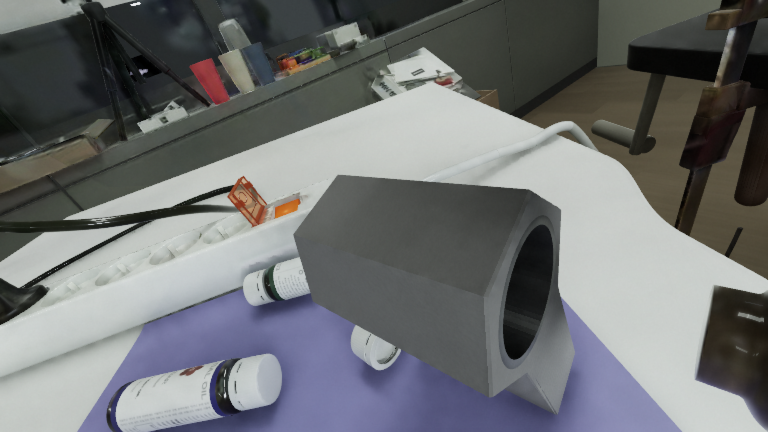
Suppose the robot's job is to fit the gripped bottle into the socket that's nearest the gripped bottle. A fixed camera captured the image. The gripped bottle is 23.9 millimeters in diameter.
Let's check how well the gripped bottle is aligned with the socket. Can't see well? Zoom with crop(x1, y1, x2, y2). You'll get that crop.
crop(418, 82, 768, 432)
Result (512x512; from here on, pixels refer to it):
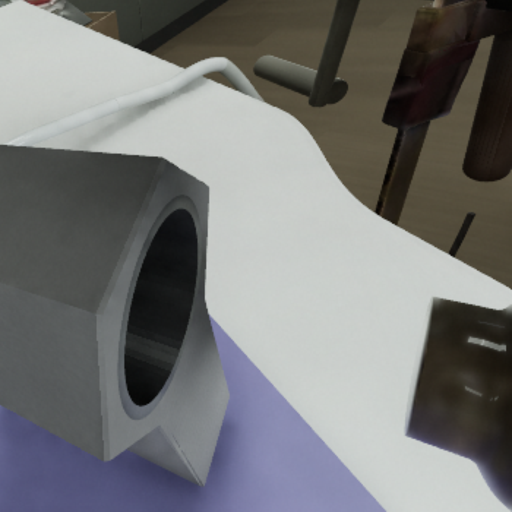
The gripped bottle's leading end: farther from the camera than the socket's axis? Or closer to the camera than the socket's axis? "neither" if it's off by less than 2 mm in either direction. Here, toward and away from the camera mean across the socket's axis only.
farther
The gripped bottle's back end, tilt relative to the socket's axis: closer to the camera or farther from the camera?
closer
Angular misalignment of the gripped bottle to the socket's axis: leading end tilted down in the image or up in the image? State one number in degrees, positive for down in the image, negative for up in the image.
-0.9
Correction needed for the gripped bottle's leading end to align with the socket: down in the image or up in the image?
down
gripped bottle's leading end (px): (418, 365)
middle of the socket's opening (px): (166, 306)
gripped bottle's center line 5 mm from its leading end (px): (484, 383)
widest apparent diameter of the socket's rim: 202 px
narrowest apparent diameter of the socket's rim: 60 px
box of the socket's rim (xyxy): [124, 208, 197, 405]
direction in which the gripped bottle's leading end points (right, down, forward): [-0.71, -0.15, 0.69]
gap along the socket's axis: 26.3 mm
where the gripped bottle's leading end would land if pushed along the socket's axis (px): (174, 299)
